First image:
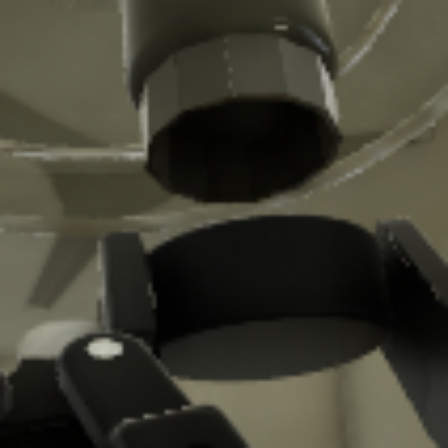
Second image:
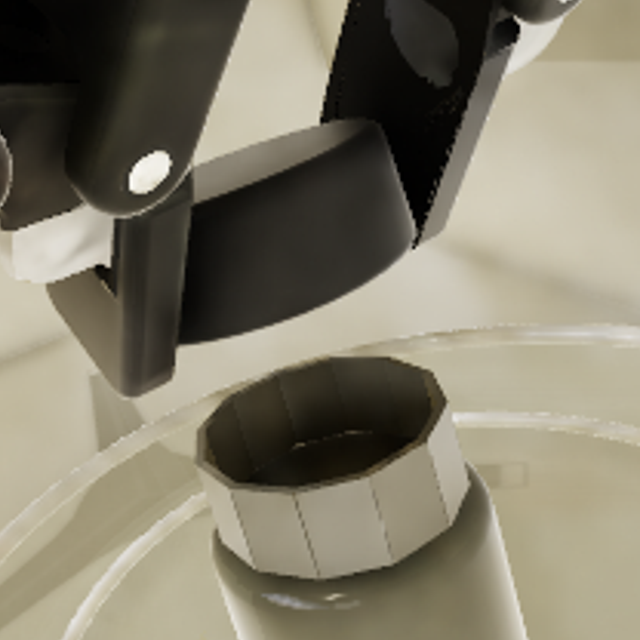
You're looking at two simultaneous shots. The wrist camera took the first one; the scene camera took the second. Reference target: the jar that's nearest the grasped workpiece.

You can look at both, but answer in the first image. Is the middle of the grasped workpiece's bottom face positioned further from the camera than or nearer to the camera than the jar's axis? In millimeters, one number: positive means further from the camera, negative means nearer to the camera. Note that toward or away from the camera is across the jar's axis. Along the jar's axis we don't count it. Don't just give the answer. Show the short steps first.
The first image: leading end at (258, 259), jar at (244, 153)
The second image: leading end at (267, 284), jar at (315, 417)
Let g be the gap along the axis, d the offset away from the first image's camera, and s the offset to the right in the first image
s ≈ 0.1 mm
In the first image it looks 18.7 mm out along the axis: 0.84 g + 0.54 d = 18.7
In the second image it looks -1.1 mm across the axis (right is positive): -0.67 d - 0.75 s = -1.1
Solving: g = 21.3 mm, d = 1.5 mm
Answer: 1.5
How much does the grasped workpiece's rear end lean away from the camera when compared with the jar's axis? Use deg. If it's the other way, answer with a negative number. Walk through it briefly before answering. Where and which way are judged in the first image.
If it were straight, the grasped workpiece would be seen about 64° from end-on
It's seen about 70° from end-on
Its rear end leans 70 - 64 = 6° further from the camera, so its leading end points nearer to the camera
Answer: 6
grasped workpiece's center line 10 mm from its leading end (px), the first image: (263, 313)
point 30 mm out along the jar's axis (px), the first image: (263, 301)
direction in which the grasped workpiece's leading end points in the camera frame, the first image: [-0.02, -0.83, 0.55]
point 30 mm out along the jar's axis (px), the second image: (257, 227)
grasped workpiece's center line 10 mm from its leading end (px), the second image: (242, 218)
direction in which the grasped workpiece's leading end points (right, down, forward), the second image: [0.36, 0.92, 0.15]
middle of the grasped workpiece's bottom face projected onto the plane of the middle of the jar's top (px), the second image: (306, 415)
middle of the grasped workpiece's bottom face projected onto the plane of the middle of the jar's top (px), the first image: (244, 157)
